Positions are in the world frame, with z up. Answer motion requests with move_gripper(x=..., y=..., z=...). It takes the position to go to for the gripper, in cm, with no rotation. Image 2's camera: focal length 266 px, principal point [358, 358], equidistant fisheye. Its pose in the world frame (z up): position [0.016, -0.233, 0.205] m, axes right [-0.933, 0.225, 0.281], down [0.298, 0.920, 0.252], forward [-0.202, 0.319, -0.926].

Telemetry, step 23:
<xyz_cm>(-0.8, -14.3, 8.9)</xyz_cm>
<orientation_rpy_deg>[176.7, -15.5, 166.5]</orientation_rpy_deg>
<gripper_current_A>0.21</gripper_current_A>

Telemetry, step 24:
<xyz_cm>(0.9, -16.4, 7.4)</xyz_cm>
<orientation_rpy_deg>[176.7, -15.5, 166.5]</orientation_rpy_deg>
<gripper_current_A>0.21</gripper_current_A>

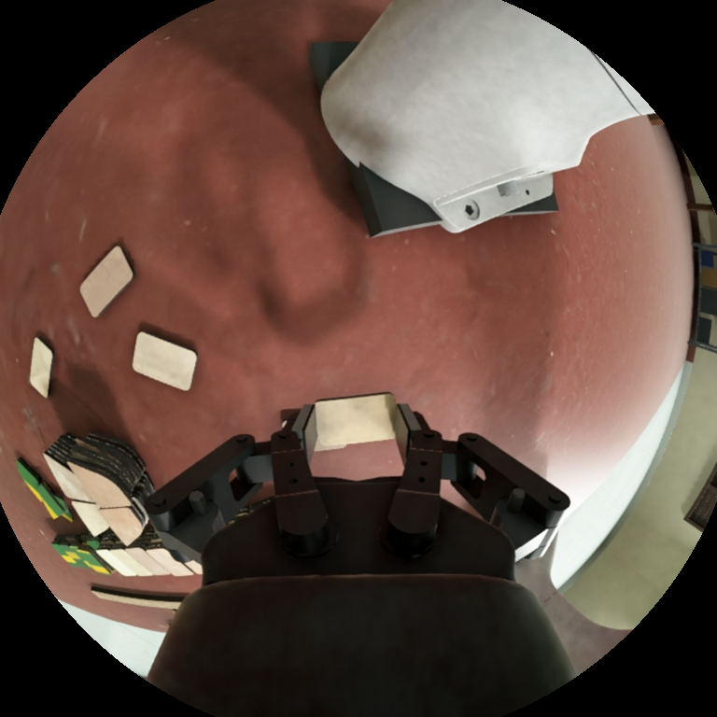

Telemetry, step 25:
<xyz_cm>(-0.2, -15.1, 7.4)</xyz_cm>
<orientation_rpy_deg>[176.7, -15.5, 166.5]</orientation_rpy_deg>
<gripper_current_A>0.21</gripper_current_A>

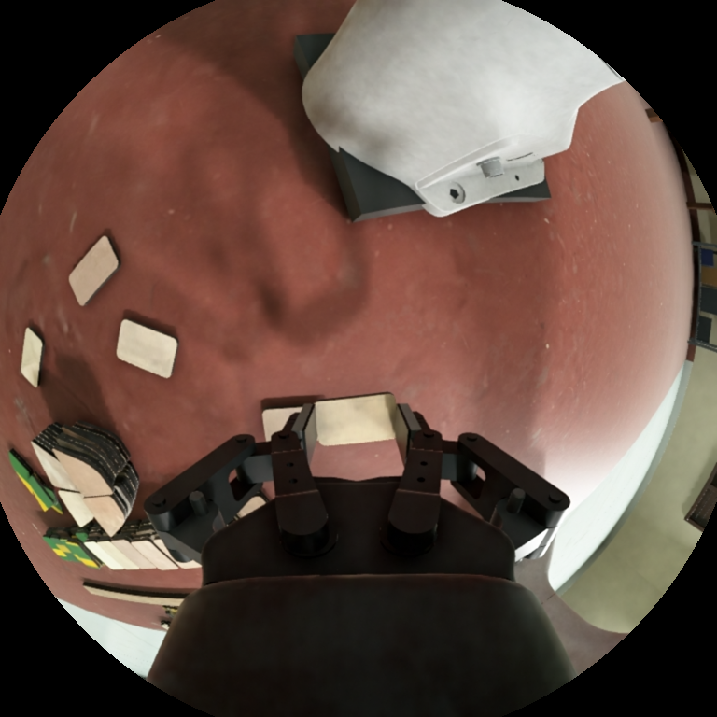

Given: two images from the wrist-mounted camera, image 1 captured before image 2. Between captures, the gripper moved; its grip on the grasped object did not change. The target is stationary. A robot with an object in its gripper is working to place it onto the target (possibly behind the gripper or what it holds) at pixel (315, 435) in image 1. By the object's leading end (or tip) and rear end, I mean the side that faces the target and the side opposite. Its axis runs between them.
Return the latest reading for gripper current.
0.21 A
